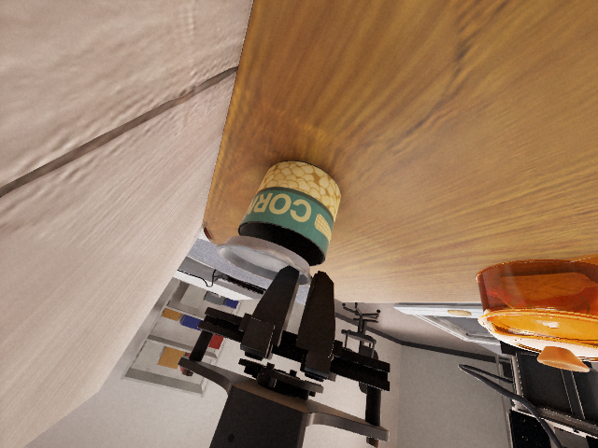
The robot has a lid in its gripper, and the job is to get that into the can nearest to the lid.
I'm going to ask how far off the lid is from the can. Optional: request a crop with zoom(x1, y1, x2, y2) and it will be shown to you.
zoom(190, 140, 390, 340)
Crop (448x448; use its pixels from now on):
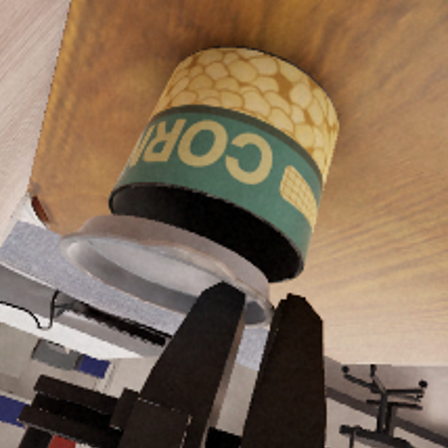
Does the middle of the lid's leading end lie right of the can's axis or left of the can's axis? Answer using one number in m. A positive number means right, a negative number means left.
-0.0056
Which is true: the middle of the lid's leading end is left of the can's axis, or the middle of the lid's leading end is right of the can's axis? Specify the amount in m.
0.0056 m left
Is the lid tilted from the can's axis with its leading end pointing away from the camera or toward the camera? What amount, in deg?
1.4° toward
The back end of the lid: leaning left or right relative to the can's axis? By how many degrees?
1.0° right
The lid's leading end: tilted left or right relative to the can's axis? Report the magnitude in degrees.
1.0° left
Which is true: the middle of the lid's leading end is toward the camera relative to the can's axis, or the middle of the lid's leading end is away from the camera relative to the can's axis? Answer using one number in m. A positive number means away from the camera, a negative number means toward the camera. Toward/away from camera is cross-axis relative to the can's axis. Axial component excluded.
-0.0007
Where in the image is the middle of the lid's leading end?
(176, 262)
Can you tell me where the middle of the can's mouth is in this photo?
(204, 240)
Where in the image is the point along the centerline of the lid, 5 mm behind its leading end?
(171, 277)
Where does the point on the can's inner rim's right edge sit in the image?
(294, 274)
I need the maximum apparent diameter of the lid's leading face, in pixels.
198
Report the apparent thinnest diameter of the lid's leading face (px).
56
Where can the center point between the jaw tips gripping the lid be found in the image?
(263, 299)
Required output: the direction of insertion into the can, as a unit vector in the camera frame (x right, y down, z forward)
[0.29, -0.83, 0.48]
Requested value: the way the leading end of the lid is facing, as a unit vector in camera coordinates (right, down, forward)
[0.28, -0.84, 0.46]
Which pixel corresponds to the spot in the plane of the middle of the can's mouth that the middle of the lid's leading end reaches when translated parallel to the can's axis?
(188, 233)
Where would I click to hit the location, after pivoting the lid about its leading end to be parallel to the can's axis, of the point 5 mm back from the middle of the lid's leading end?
(170, 277)
